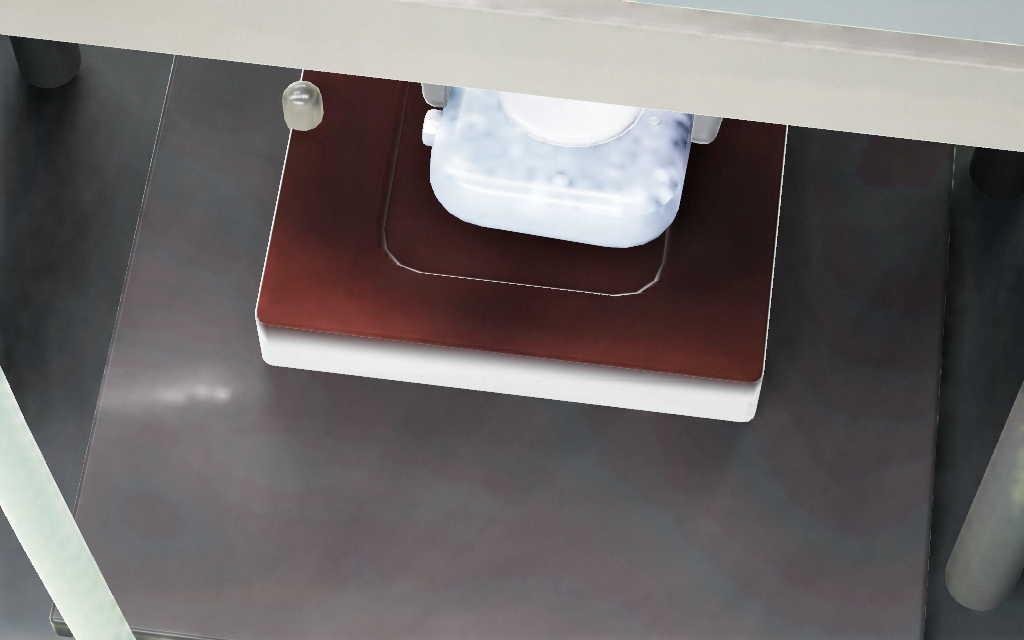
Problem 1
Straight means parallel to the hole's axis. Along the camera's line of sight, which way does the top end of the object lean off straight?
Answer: Away from the camera
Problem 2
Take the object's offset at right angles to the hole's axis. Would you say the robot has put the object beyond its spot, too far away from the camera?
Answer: No
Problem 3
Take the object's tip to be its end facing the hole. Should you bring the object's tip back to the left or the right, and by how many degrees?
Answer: The right, 2°
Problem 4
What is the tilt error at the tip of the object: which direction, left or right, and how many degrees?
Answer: Left, 2°
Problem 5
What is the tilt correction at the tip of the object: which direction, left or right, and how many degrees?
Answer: Right, 2°
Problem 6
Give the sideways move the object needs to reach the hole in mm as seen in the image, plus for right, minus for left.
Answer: -4.8 mm
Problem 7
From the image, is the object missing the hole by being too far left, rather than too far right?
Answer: No
